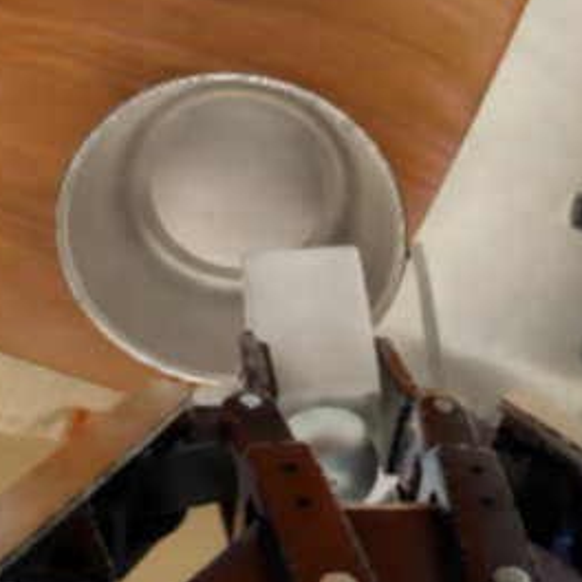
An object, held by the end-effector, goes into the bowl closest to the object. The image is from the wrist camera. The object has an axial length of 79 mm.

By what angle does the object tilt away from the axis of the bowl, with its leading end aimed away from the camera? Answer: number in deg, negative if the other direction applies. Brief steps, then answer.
Leading end at [300, 293]
50 mm back along its center line: [318, 414]
If it were straight, that would be at [301, 400]
The difference has a component of 14.3 px away from the camera
At about 2.94 px/mm, that's 14.3 / 2.94 = 4.9 mm
Its back end leans asin(4.9 / 50) = 6° that way, so its leading end points towards the camera
So: -6
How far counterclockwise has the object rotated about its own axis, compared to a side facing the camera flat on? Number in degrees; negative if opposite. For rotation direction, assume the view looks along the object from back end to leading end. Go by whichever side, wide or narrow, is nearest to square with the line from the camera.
-7
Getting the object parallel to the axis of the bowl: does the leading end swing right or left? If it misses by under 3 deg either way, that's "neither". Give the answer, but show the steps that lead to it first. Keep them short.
Leading end at [300, 293]
50 mm back along its center line: [318, 414]
If it were straight, that would be at [301, 400]
The difference has a component of 19.0 px right
At about 3.88 px/mm, that's 19.0 / 3.88 = 4.9 mm
Its back end leans asin(4.9 / 50) = 6° that way, so its leading end points left
So: Right
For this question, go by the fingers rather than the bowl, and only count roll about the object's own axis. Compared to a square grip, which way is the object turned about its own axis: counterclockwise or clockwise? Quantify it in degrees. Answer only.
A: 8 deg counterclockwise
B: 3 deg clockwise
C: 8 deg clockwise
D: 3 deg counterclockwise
A
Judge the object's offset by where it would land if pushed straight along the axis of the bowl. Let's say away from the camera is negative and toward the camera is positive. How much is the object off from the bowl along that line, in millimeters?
-5.4 mm
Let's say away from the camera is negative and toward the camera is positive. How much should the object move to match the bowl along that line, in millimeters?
+5.4 mm
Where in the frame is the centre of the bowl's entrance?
[228, 250]
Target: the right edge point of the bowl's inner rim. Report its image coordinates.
[399, 263]
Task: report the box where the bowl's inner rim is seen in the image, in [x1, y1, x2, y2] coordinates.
[61, 81, 400, 383]
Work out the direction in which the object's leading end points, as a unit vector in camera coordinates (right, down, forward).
[0.08, -0.69, 0.72]
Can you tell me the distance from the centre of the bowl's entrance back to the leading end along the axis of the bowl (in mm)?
14.9 mm
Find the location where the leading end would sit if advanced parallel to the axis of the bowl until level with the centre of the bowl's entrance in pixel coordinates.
[299, 269]
